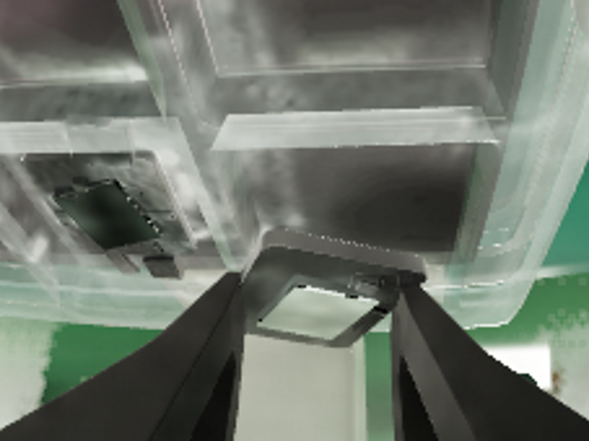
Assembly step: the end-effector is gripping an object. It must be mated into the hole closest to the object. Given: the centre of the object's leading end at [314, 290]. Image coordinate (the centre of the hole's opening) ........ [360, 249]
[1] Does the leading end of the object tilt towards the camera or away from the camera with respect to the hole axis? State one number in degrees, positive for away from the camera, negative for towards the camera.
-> 1

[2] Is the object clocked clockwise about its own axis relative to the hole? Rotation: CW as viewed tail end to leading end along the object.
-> yes

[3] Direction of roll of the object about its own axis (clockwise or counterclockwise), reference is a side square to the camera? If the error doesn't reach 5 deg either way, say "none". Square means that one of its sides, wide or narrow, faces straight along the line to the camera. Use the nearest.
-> clockwise
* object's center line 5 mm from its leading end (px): [313, 314]
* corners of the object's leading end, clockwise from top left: [267, 224], [432, 257], [347, 336], [216, 313]
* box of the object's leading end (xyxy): [216, 224, 432, 336]
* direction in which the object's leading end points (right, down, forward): [0.03, -0.74, 0.67]
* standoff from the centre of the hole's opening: 9.5 mm
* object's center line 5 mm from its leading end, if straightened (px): [313, 314]
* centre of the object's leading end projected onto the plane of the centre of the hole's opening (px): [315, 246]
